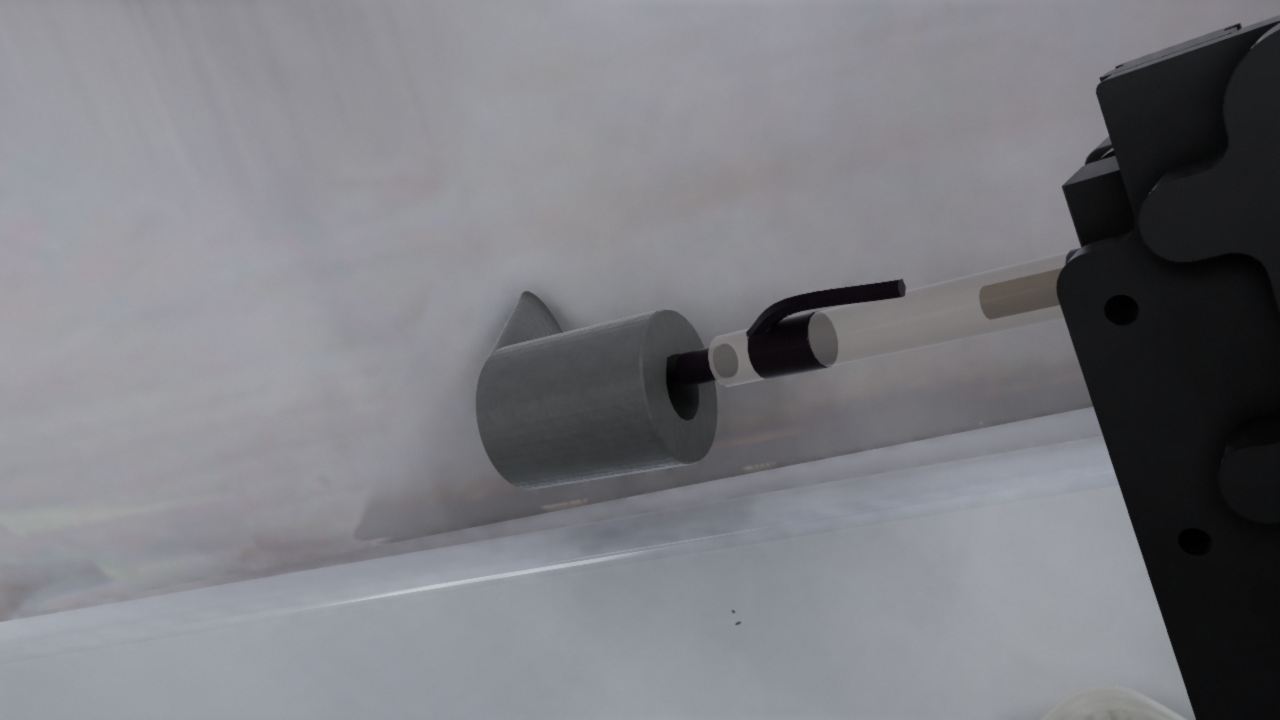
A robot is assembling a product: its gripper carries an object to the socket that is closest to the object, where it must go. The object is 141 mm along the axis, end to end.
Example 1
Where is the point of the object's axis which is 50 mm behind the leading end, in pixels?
(900, 323)
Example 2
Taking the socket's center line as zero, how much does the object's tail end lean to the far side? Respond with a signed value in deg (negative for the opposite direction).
-11
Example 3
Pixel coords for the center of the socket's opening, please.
(682, 385)
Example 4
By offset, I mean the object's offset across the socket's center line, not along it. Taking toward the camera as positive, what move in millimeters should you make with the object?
-3.2 mm
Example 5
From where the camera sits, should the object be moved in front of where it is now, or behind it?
behind
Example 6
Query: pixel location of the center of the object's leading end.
(686, 369)
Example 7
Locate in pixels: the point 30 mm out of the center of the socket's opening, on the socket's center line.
(812, 359)
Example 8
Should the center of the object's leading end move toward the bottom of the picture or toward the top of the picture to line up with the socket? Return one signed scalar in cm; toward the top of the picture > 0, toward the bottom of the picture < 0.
-0.32
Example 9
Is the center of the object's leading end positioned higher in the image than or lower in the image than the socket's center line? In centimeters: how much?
Higher, 0.32 cm
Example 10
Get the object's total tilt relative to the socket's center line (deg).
11°
